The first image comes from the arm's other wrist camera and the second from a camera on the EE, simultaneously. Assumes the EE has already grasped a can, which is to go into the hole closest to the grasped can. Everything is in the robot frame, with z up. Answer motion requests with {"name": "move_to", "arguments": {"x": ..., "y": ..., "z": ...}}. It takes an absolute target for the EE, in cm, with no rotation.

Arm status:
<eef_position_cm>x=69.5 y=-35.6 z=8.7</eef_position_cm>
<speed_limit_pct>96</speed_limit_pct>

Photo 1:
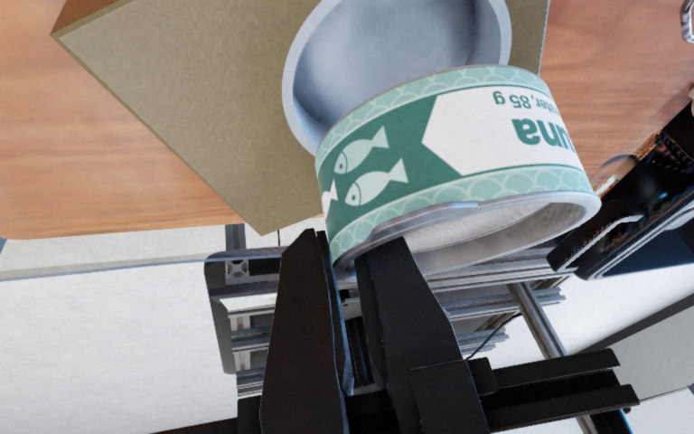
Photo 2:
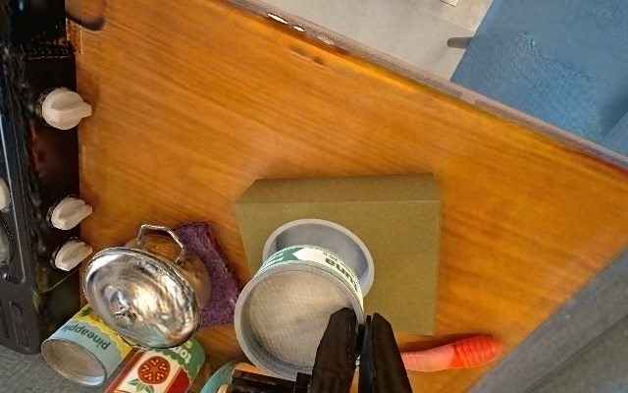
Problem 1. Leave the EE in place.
{"name": "move_to", "arguments": {"x": 69.5, "y": -35.6, "z": 8.7}}

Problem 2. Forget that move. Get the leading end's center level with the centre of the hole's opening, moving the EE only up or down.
{"name": "move_to", "arguments": {"x": 69.5, "y": -35.6, "z": 6.1}}
